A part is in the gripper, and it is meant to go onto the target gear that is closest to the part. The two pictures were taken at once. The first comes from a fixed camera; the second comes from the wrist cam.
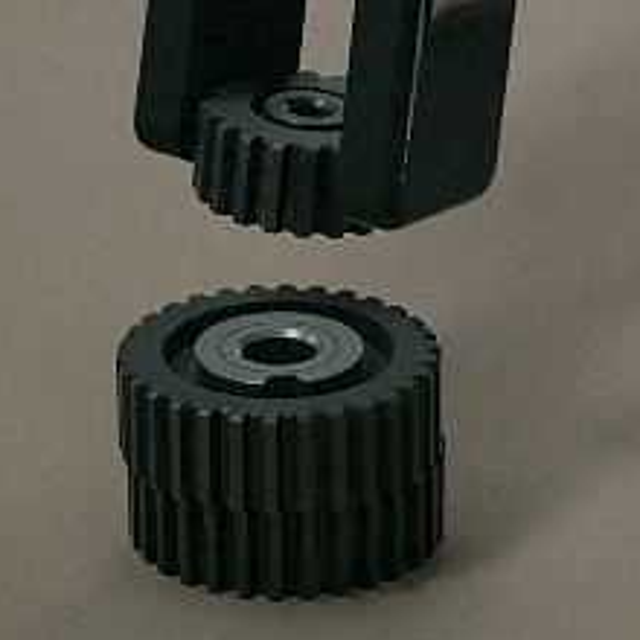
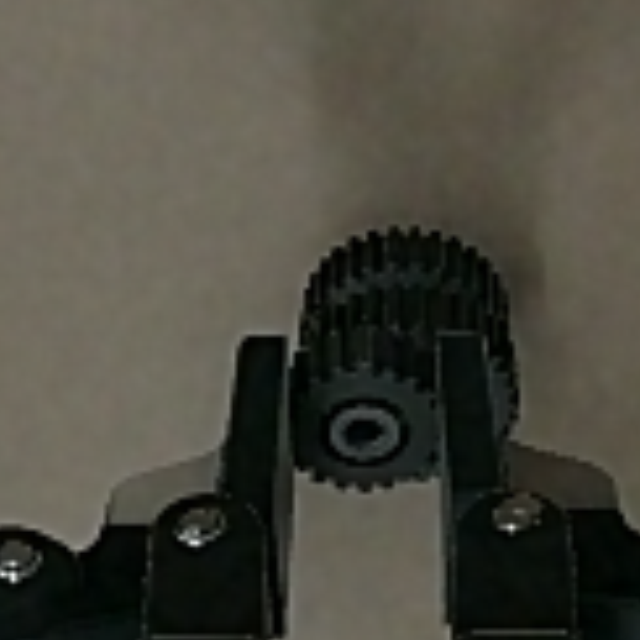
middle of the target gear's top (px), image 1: (279, 346)
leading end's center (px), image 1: (301, 196)
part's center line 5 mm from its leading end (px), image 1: (306, 150)
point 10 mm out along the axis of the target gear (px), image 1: (278, 255)
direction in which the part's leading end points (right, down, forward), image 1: [-0.10, 0.88, 0.46]
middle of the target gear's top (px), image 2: (408, 409)
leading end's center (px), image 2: (362, 388)
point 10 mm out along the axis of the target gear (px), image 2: (407, 456)
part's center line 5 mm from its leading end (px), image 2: (363, 411)
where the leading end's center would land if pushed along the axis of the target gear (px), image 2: (364, 341)
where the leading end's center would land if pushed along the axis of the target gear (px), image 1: (302, 287)
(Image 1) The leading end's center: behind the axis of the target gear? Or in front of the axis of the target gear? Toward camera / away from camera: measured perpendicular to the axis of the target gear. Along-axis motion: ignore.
behind
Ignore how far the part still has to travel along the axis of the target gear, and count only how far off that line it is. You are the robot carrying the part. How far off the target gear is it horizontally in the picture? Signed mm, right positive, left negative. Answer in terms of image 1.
+2.4 mm
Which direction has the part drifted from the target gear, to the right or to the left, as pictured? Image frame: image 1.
It has drifted to the right.
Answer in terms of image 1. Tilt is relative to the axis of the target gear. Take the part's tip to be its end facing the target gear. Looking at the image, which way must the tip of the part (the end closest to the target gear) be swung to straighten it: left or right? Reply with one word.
right
